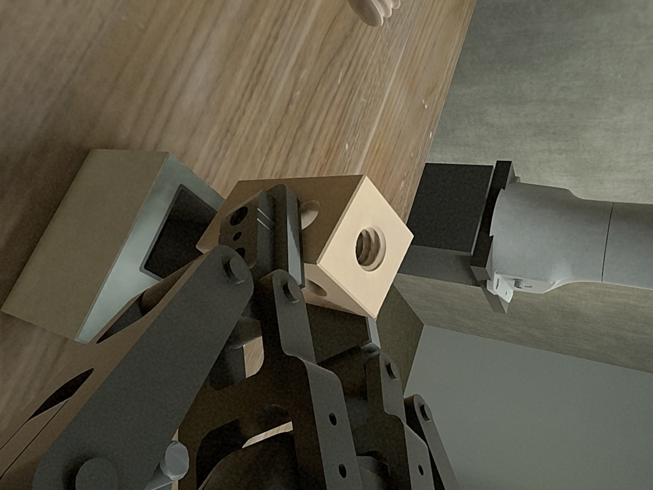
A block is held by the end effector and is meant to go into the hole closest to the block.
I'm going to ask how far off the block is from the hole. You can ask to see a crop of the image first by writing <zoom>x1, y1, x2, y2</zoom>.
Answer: <zoom>100, 20, 470, 390</zoom>
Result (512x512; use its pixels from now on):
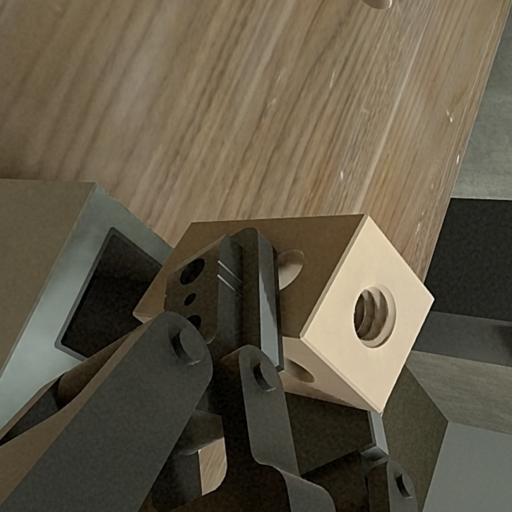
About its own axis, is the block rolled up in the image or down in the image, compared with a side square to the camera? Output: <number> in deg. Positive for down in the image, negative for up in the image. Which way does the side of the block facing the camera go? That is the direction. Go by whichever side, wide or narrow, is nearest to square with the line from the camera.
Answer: -31
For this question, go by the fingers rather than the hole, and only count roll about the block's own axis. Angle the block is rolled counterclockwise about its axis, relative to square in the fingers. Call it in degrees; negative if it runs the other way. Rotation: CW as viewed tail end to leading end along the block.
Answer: -1
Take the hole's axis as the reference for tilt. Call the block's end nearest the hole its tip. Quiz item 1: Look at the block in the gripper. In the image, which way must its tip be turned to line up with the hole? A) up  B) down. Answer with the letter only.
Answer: A
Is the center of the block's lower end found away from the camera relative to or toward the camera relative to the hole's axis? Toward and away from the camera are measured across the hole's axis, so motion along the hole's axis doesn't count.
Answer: Away
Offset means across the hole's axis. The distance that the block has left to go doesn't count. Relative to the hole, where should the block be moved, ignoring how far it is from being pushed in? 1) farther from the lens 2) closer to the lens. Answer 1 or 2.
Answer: 2
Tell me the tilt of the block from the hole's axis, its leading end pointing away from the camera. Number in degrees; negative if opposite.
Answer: 14
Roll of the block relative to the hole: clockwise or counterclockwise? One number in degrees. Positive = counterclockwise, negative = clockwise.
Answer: -8
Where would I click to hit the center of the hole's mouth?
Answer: (127,313)
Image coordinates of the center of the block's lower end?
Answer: (200,299)
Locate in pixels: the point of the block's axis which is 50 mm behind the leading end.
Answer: (334,312)
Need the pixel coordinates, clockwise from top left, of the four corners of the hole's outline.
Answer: (112,232), (184,288), (141,386), (59,343)
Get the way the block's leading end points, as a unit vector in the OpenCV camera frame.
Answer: [-0.70, -0.07, 0.71]
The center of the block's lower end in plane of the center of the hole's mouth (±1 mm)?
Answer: No
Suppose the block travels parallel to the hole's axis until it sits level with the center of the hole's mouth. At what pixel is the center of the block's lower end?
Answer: (166,294)
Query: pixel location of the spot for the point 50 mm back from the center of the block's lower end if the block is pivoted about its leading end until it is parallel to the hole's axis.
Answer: (365,325)
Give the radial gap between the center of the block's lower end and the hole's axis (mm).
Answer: 14.5 mm
